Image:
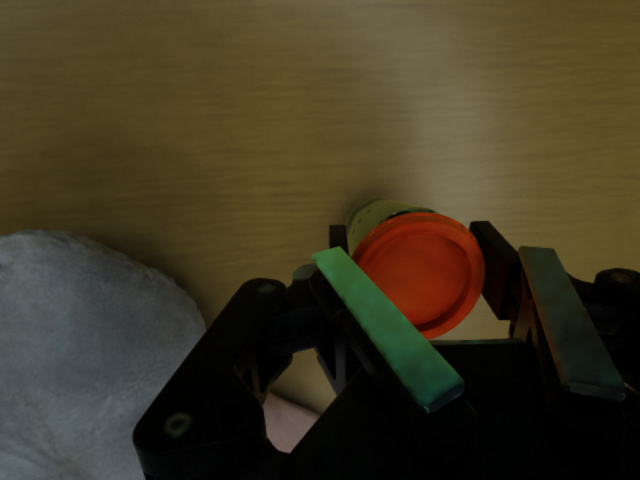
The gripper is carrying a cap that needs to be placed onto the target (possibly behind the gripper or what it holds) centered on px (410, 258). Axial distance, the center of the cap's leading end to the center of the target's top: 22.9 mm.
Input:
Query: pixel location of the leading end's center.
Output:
(414,276)
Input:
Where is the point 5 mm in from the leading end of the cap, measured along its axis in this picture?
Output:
(417,282)
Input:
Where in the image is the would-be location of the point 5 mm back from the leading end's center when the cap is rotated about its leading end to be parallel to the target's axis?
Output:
(418,281)
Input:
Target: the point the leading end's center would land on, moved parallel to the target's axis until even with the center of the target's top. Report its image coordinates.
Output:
(396,259)
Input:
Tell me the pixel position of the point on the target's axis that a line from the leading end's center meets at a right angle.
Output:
(429,276)
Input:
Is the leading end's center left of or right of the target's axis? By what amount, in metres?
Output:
left, 0.006 m
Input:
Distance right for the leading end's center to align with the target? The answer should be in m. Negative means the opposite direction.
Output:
0.006
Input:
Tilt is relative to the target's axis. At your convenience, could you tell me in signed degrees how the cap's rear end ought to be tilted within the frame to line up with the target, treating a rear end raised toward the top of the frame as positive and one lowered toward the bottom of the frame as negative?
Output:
+7°
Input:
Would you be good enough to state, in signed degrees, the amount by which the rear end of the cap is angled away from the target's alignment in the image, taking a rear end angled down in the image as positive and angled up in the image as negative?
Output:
+7°
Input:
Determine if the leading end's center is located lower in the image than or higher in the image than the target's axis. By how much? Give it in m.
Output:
0.000 m
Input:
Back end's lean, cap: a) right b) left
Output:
b
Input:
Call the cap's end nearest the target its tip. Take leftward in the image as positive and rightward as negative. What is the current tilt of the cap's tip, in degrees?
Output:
-5°
